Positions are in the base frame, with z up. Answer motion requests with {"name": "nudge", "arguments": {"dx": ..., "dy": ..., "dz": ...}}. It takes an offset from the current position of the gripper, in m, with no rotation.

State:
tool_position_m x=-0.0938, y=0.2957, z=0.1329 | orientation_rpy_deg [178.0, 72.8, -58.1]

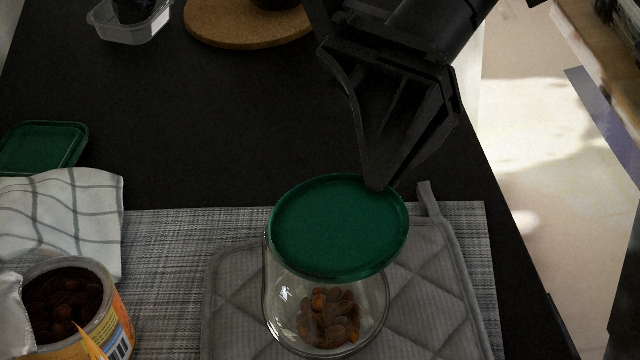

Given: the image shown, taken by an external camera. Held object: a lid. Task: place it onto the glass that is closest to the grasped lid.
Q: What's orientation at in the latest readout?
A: [178.0, 72.8, -58.1]
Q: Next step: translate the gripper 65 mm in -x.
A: {"name": "nudge", "arguments": {"dx": -0.0650, "dy": 0.0000, "dz": 0.0000}}
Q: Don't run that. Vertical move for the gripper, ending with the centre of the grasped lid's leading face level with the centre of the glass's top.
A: {"name": "nudge", "arguments": {"dx": 0.0000, "dy": 0.0000, "dz": -0.0040}}
